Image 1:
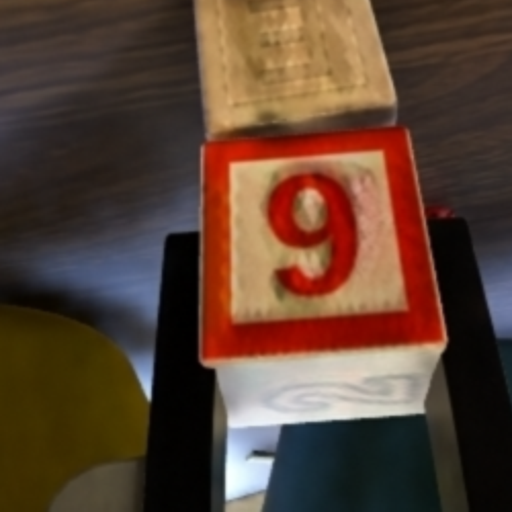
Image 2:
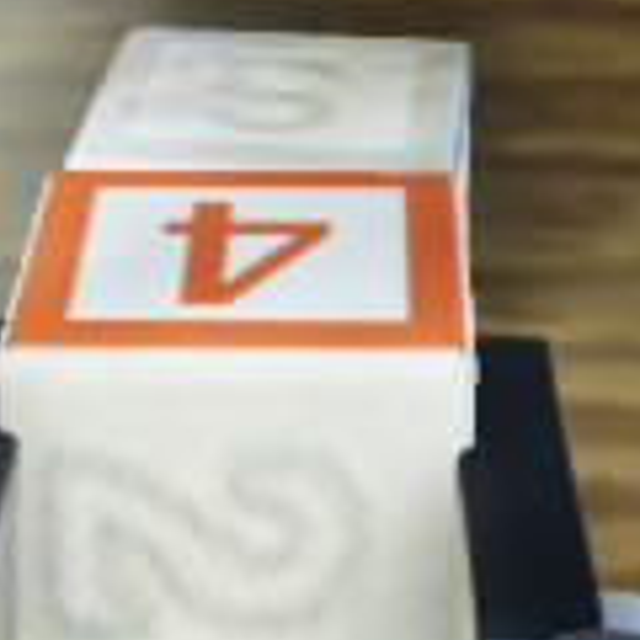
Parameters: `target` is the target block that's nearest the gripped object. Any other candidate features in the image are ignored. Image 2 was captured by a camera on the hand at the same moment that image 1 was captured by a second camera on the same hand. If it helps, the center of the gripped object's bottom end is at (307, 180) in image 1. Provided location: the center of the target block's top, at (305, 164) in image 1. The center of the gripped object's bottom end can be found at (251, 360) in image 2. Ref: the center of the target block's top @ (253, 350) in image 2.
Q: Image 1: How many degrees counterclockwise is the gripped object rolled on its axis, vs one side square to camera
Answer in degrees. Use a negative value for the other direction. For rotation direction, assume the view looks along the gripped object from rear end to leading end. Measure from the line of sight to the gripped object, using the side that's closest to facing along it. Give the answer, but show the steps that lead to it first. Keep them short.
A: Across its leading end, its midline runs from (212, 187) to (402, 173)
Square to the camera, that would run from (212, 187) to (403, 173)
So it's rolled about 0°
Answer: 0
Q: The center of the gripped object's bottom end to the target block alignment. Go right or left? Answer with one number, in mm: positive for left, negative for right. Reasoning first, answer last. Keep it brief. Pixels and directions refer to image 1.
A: Leading end at (307, 180), target block at (305, 164)
Gap along the axis ≈ 2.4 mm
Pushed straight on, it lands at (305, 165)
Its miss has a component of 0.9 px left
Scale that way ≈ 6.38 px/mm
Offset = 0.9 / 6.38 = 0.1 mm
Answer: -0.1
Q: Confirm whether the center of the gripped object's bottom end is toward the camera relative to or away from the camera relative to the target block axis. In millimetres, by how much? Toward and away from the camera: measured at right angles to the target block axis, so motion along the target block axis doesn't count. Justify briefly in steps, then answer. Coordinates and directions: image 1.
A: Image 1: leading end at (307, 180), target block at (305, 164)
Image 2: leading end at (251, 360), target block at (253, 350)
Let g be the gap along the axis, d the offset away from image 1's camera, and s the offset to the right in image 1
s ≈ -0.1 mm
In image 1 it looks 2.3 mm out along the axis: 0.89 g + 0.45 d = 2.3
In image 2 it looks 0.7 mm out along the axis: 0.43 g - 0.87 d + 0.26 s = 0.7
Solving: g = 2.4 mm, d = 0.4 mm
Answer: away, 0.4 mm
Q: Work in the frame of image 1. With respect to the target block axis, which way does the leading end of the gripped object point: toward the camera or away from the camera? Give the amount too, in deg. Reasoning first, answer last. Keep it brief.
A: Leading end at (307, 180)
20 mm back along its center line: (318, 315)
If it were straight, that would be at (330, 314)
The difference has a component of 1.1 px toward the camera
At about 2.41 px/mm, that's 1.1 / 2.41 = 0.5 mm
Its rear end leans asin(0.5 / 20) = 1° that way, so its leading end points away from the camera
Answer: away, 1°
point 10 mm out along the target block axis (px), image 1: (316, 226)
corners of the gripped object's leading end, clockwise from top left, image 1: (199, 136), (408, 121), (398, 216), (222, 229)
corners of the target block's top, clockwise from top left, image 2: (58, 155), (454, 174), (446, 541), (62, 517)
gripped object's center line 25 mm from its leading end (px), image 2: (239, 532)
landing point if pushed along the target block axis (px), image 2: (255, 346)
